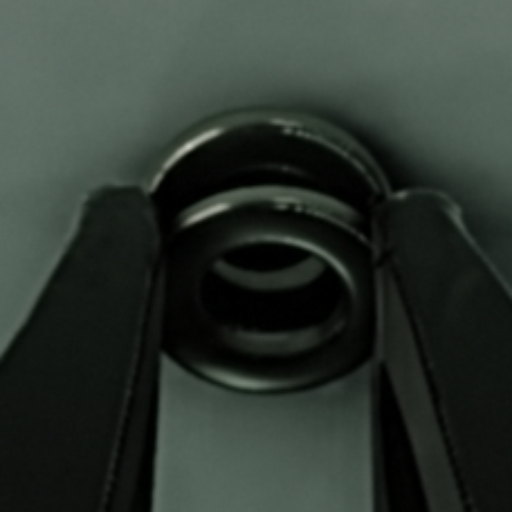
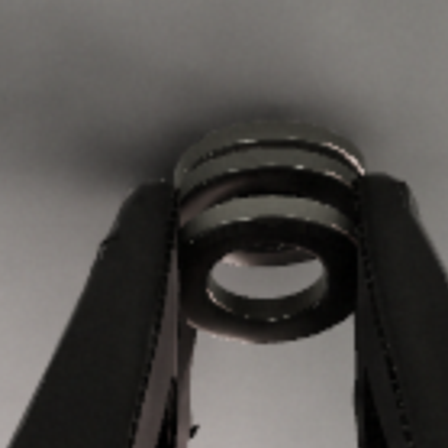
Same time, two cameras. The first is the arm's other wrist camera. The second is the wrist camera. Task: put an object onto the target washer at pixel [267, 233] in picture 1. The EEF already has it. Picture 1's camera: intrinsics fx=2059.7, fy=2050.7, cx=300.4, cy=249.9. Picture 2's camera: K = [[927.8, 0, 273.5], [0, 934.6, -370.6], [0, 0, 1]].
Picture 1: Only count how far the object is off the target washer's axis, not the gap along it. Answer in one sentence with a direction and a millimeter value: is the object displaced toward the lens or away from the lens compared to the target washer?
It is displaced 2 mm away from the lens.

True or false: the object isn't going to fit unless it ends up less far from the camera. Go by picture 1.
True

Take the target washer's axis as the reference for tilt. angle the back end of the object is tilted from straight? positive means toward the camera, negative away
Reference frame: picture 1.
-7.0°

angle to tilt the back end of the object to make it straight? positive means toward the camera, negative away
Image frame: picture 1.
+7.0°

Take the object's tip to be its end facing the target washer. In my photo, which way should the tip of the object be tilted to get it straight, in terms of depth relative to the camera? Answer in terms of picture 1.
Away from the camera
